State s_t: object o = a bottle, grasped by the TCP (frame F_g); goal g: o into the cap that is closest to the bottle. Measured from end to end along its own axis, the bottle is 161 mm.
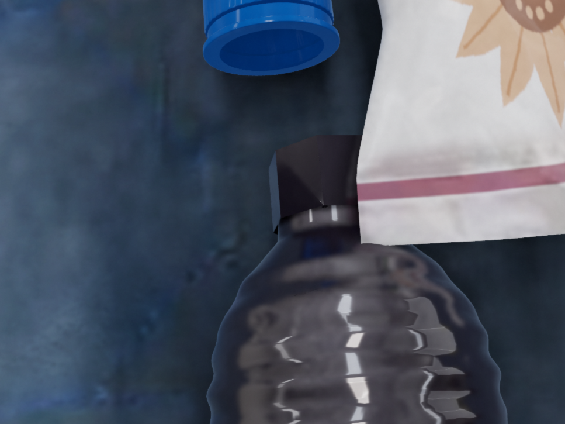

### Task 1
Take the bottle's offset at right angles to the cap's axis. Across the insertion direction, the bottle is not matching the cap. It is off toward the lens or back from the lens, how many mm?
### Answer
Toward the lens, 9.1 mm.

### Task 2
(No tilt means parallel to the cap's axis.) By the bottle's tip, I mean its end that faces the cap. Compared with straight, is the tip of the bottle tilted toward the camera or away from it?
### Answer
The tip is tilted 11° away from the camera.

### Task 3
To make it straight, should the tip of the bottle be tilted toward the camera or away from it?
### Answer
The tip should be tilted 11° toward the camera.

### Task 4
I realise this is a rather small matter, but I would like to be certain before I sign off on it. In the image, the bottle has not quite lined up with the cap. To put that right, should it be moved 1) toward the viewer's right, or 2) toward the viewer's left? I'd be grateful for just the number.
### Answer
2

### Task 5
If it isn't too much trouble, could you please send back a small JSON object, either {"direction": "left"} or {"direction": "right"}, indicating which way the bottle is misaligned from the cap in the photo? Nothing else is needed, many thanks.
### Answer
{"direction": "right"}
